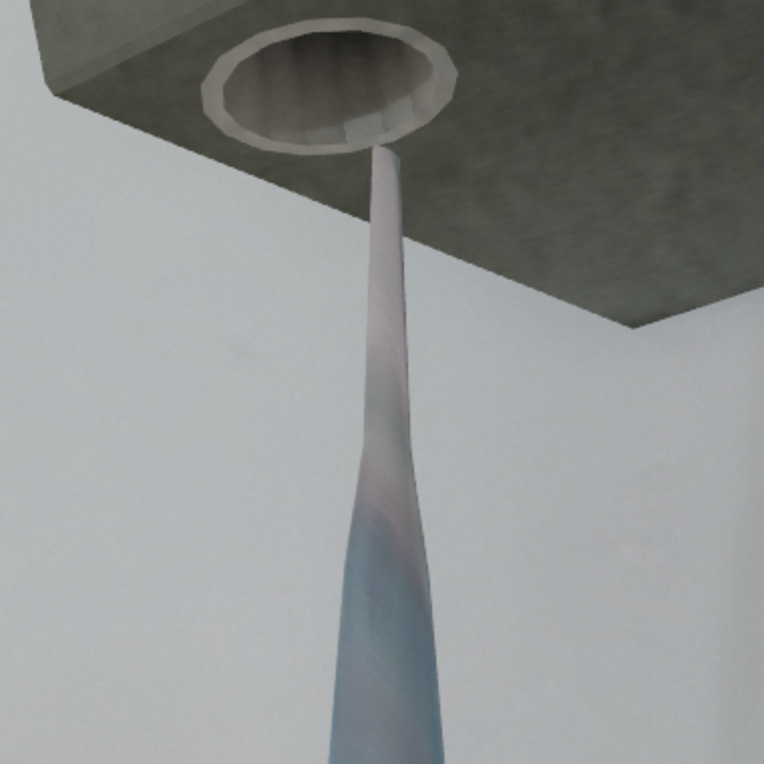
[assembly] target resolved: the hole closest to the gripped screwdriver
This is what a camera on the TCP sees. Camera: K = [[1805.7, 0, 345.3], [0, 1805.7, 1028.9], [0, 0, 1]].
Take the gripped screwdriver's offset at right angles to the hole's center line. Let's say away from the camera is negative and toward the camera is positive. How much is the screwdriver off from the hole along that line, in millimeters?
+1 mm

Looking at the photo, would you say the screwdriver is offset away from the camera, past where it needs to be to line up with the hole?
No

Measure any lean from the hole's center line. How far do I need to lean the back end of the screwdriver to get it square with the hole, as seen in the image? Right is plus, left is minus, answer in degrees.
10.4°

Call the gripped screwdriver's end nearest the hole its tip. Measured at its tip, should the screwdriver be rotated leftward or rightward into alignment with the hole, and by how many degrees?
Leftward, 10.4°

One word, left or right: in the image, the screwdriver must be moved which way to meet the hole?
left

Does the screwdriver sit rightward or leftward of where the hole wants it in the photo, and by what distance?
Rightward, 2 mm
